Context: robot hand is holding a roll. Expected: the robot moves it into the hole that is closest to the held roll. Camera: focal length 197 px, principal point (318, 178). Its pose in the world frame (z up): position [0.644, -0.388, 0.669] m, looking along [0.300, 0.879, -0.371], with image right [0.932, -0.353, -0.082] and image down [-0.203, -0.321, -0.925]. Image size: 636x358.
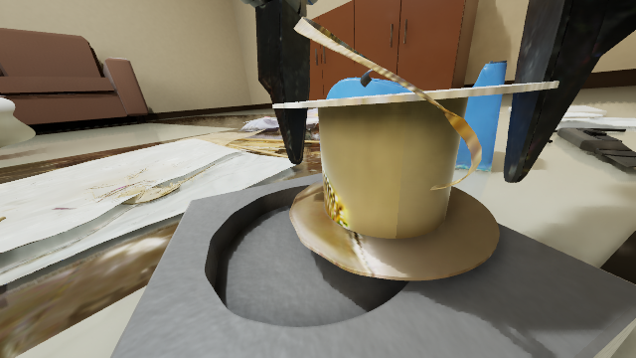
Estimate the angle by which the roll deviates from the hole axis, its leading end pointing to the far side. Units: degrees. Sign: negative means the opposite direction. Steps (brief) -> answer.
If it were straight, the roll would be seen about 61° from end-on
It's seen about 61° from end-on
Its rear end leans 61 - 61 = 0°
Final answer: 0
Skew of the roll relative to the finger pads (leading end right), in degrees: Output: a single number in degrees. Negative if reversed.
0
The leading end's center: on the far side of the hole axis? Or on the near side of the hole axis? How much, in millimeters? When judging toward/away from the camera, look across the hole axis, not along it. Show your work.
Leading end at (378, 204), hole at (312, 223)
Gap along the axis ≈ 3.4 mm
Pushed straight in, it lands at (378, 211)
Its miss has a component of 11.4 px to the far side
Scale that way ≈ 1.32 px/mm
Offset = 11.4 / 1.32 = 8.6 mm
Final answer: 8.6 mm to the far side
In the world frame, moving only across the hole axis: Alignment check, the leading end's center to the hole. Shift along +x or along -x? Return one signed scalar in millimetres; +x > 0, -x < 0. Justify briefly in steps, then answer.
Move right ≈ -27.8 mm, along [0.89, -0.46, 0.00]
Move to the far side ≈ -8.6 mm, along [0.46, 0.89, 0.00]
x: -27.8 × 0.89 + -8.6 × 0.46 = -28.7 mm
Final answer: -28.7
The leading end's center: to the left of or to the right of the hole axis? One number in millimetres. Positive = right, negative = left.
27.8
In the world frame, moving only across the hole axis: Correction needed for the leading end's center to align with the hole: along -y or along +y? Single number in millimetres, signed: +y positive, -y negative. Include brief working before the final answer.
Move right ≈ -27.8 mm, along [0.89, -0.46, 0.00]
Move to the far side ≈ -8.6 mm, along [0.46, 0.89, 0.00]
y: -27.8 × -0.46 + -8.6 × 0.89 = 5.1 mm
Final answer: 5.1
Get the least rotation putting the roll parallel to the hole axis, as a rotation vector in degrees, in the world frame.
[0, 0, 0]
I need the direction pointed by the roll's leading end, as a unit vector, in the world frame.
[0.00, 0.00, -1.00]
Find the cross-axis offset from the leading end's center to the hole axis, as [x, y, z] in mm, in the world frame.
[-28.6, 5.1, 0.0]
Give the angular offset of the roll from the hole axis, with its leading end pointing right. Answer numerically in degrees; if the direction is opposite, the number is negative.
0
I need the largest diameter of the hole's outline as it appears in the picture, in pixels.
218
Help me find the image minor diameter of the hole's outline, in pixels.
140
